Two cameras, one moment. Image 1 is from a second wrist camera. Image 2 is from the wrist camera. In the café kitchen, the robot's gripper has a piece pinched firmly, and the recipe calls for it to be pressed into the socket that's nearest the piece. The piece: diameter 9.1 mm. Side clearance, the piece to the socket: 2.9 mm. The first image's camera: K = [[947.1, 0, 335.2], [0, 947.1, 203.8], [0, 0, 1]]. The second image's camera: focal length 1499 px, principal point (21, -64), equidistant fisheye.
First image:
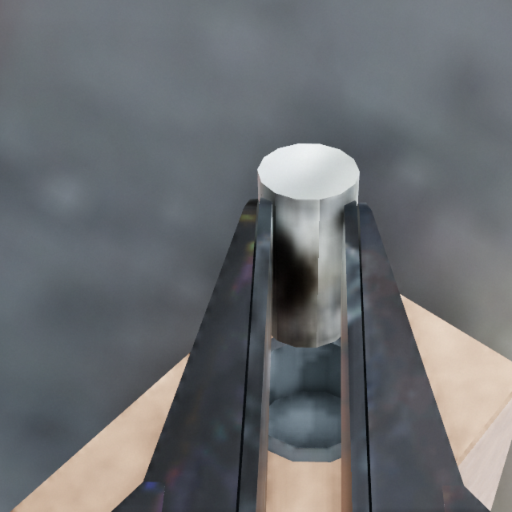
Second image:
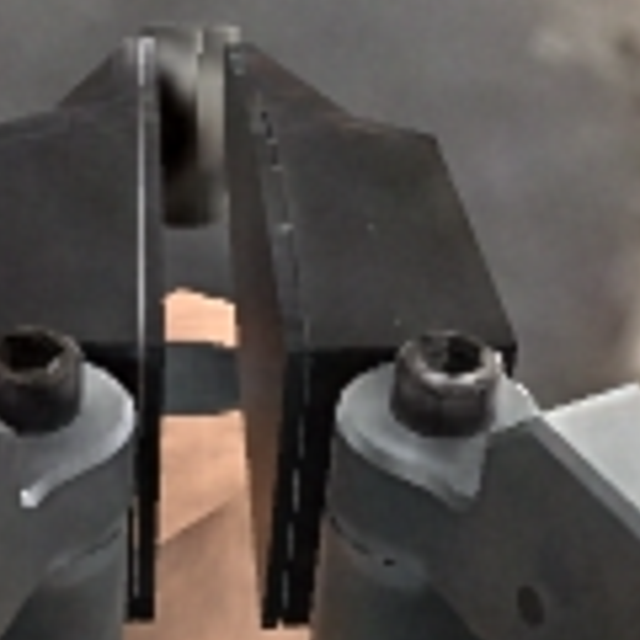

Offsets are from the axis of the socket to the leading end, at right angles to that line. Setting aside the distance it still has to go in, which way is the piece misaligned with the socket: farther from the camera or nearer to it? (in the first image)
Nearer
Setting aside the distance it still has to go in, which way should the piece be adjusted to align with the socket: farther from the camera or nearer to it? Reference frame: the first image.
Farther
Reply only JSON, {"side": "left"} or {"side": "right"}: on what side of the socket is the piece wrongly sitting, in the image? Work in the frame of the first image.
{"side": "left"}
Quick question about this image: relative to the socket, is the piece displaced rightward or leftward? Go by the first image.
It's displaced leftward.
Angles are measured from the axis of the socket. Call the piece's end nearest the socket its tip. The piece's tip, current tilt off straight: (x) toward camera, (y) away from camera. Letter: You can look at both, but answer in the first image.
x
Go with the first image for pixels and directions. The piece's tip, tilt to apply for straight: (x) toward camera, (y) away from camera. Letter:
y
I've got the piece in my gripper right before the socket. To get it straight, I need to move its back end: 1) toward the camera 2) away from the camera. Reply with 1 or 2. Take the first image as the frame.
1
